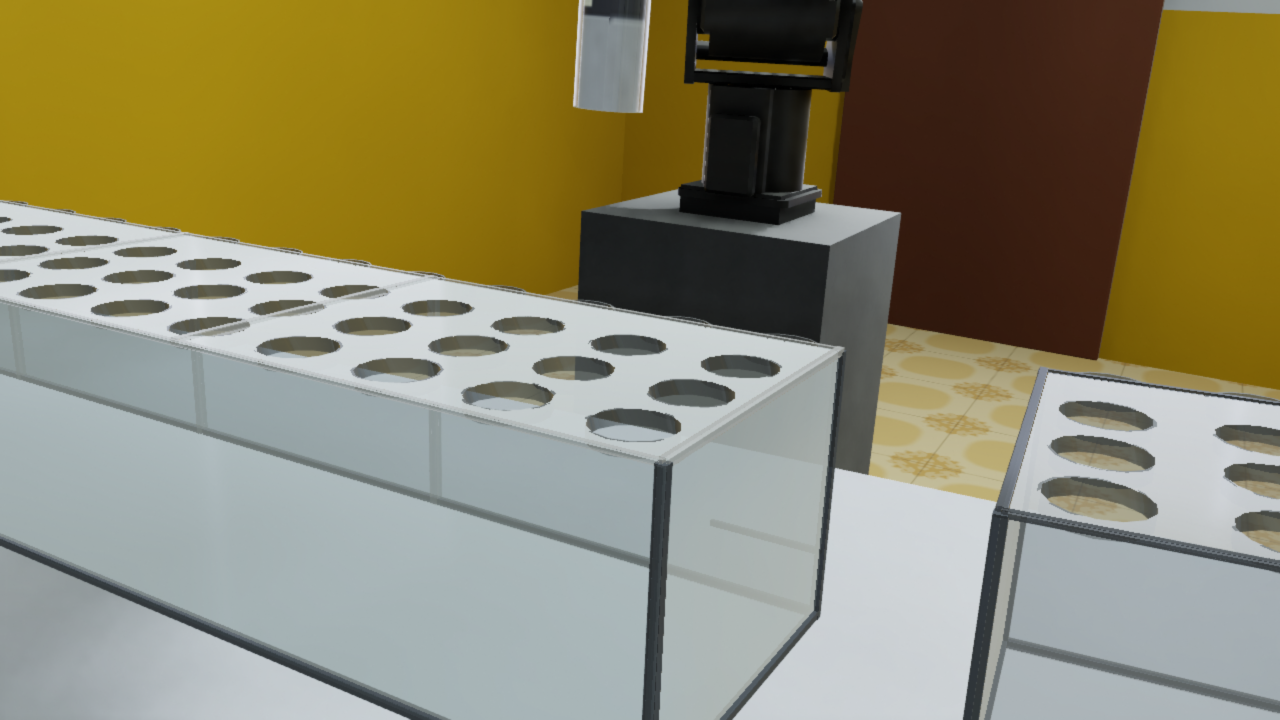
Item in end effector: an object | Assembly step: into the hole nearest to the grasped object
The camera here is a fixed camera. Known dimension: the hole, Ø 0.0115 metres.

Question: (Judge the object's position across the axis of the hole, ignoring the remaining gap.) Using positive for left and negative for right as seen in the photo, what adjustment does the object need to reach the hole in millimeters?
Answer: +3 mm
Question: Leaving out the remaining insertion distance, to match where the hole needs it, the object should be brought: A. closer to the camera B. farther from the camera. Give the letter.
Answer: A
